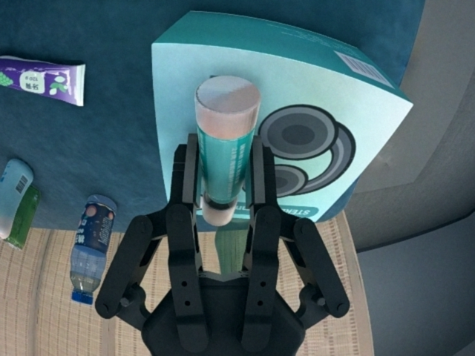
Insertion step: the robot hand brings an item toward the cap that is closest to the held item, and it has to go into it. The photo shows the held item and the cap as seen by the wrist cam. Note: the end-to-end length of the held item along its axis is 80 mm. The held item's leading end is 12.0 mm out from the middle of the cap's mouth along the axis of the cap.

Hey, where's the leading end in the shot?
(222, 189)

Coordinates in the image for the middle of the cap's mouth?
(220, 196)

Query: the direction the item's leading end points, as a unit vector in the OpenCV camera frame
[-0.08, 0.51, 0.86]

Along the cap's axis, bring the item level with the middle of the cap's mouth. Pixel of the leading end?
(220, 199)

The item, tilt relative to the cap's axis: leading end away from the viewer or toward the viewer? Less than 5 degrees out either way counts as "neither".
Away

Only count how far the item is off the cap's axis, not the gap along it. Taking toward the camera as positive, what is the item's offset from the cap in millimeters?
2 mm

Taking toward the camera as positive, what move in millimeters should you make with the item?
-2 mm

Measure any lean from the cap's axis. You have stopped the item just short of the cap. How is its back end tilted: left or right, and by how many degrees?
Left, 4°
